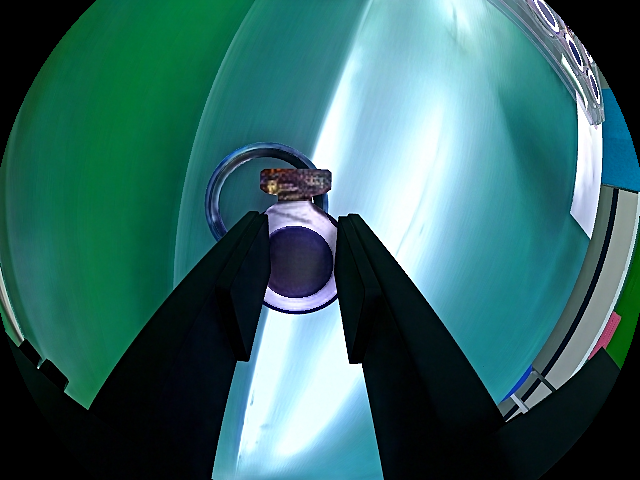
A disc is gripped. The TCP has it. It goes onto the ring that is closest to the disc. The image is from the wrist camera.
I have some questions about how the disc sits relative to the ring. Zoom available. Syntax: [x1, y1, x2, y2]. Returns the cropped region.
[120, 90, 420, 390]
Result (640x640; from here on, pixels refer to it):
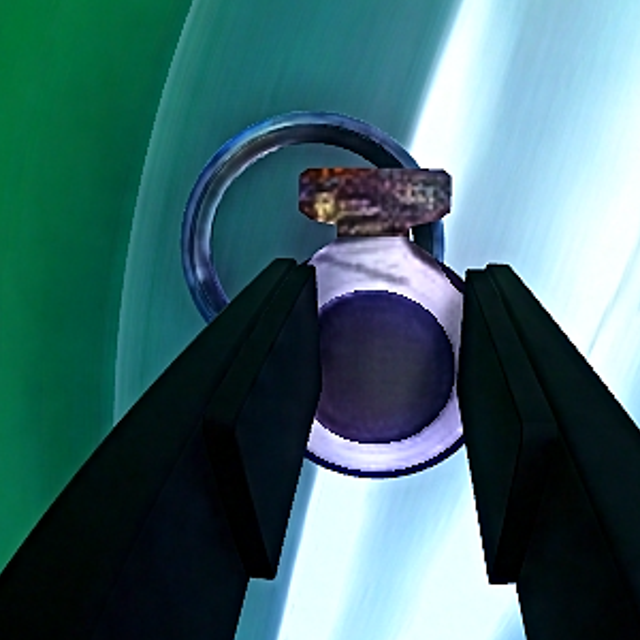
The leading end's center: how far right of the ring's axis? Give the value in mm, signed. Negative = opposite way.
11
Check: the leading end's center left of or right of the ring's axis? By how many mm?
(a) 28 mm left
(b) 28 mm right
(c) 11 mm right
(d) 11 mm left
c
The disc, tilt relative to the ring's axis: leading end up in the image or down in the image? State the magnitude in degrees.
down, 2 deg
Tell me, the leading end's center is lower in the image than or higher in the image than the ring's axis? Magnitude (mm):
lower, 13 mm
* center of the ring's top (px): (307, 249)
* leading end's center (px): (373, 328)
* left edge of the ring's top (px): (177, 256)
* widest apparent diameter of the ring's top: 268 px
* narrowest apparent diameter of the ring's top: 263 px
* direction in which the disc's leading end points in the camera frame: [-0.05, -0.24, 0.97]
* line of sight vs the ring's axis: 10 deg
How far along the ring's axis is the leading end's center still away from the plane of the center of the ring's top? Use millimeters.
Unclear when looking along the axis: probably 3 to 14 mm. A side view would settle it.
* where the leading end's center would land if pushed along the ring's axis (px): (373, 320)
